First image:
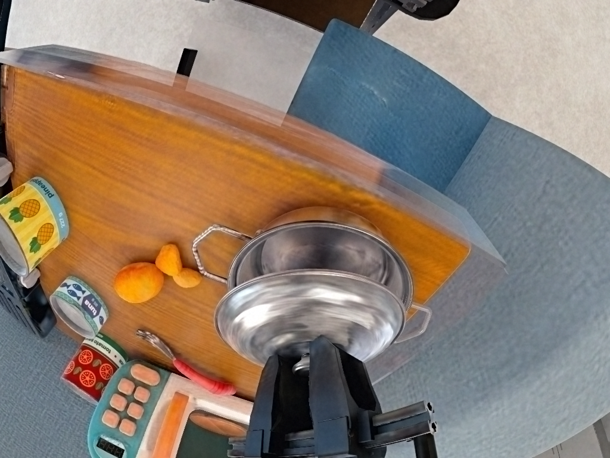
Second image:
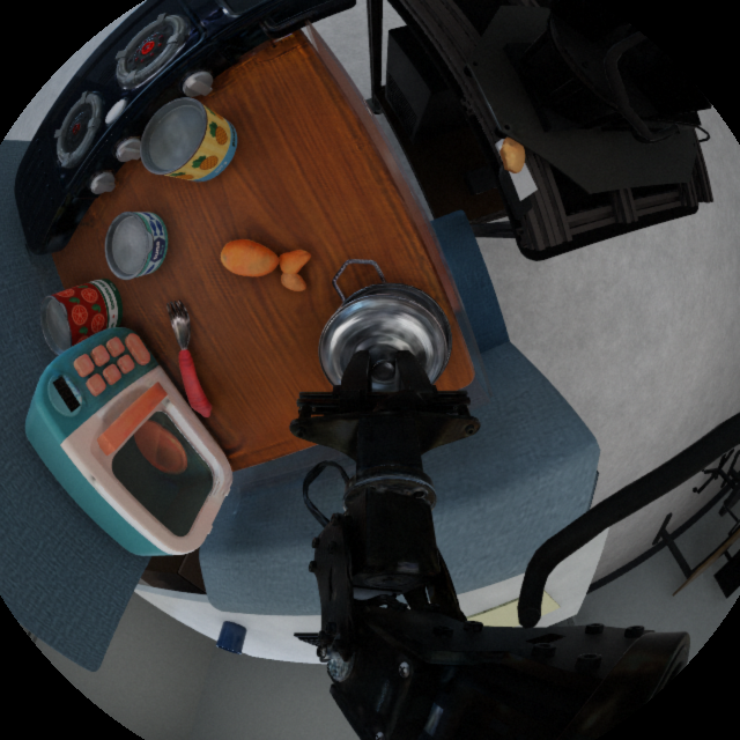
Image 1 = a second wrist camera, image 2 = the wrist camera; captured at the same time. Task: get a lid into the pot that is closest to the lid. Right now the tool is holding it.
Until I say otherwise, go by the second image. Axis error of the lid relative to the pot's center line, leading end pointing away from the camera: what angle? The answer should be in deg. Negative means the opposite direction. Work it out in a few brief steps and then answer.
If it were straight, the lid would be seen about 22° from end-on
It's seen about 30° from end-on
Its back end leans 30 - 22 = 8° away from the camera, so its leading end points toward the camera
Answer: -8
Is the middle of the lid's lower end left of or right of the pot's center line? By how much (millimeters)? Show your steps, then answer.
Leading end at (383, 354), pot at (390, 346)
Gap along the axis ≈ 14.6 mm
Pushed straight in, it lands at (383, 347)
Its miss has a component of 6.6 px left
Scale that way ≈ 1.27 px/mm
Offset = 6.6 / 1.27 = 5.2 mm
Answer: Left, 5.2 mm
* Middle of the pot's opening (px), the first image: (319, 303)
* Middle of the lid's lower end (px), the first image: (311, 330)
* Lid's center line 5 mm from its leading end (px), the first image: (311, 338)
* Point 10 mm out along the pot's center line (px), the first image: (318, 318)
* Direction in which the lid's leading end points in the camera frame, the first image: [0.00, -0.62, 0.78]
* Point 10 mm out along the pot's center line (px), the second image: (390, 350)
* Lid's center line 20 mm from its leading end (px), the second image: (384, 368)
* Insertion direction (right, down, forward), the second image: [0.03, -0.42, 0.91]
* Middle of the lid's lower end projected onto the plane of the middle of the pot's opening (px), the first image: (313, 308)
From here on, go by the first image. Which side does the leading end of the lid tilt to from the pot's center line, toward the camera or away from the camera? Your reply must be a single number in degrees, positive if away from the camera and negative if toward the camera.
-6
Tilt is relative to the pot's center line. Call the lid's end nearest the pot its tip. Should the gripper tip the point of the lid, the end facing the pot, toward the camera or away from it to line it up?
Away from it
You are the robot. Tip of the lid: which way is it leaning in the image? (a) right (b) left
b
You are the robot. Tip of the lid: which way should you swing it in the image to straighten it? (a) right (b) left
a
